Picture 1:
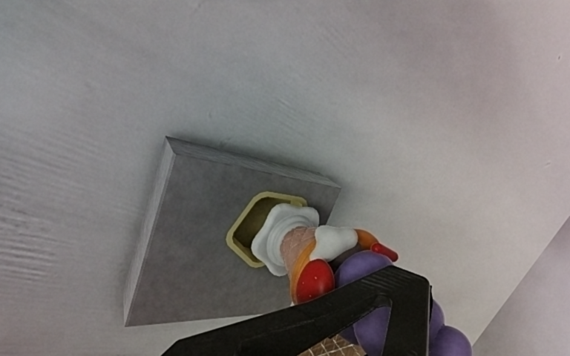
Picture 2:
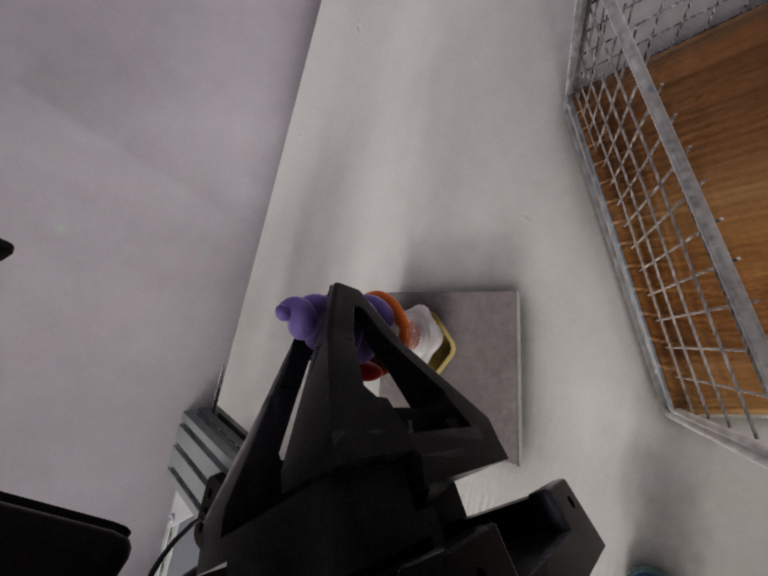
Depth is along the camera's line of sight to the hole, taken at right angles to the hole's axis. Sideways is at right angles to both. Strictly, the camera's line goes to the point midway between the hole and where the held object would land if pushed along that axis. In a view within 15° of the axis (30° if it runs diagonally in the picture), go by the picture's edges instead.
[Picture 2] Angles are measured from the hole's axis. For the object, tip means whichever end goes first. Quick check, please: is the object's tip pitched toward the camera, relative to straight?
Yes
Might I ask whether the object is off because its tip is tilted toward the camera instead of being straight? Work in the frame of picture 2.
Yes
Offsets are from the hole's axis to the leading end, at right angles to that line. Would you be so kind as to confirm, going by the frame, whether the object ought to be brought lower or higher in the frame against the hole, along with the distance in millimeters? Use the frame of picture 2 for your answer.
Lower, 6.7 mm
